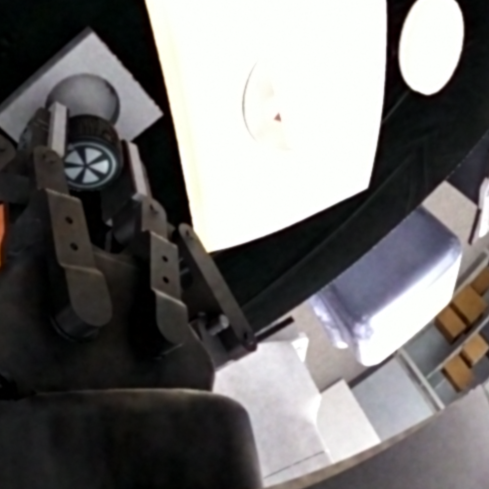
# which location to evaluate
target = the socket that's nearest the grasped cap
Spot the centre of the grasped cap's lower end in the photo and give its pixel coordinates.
[85, 143]
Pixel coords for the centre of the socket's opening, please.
[82, 109]
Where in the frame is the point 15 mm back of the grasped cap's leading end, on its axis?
[86, 164]
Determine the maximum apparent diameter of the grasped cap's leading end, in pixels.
69 px
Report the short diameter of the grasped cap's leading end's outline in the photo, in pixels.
56 px
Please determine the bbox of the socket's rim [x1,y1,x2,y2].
[44, 73, 120, 144]
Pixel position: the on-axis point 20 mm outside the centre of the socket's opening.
[88, 127]
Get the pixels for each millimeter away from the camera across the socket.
1.9
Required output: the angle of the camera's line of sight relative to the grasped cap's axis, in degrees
36°
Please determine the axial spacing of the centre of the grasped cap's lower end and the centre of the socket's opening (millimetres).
15 mm
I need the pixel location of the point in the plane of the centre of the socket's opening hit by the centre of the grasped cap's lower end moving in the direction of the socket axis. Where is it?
[81, 128]
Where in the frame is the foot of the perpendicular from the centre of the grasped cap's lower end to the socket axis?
[87, 123]
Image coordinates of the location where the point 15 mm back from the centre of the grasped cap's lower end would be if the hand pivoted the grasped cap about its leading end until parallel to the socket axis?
[90, 159]
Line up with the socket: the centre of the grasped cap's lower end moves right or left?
right
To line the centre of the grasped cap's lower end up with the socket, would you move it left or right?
right
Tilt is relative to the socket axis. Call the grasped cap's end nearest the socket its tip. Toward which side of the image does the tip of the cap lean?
Right
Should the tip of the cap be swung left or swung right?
It should be swung left.
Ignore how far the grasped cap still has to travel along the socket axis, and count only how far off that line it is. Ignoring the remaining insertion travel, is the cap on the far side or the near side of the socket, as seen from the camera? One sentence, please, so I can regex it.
It is on the far side.
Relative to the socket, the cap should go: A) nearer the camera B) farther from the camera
A
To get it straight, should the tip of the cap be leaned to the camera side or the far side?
Lean it 7° to the far side.
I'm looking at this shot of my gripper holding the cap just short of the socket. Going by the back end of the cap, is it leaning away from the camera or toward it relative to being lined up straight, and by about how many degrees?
Away from the camera, 7°
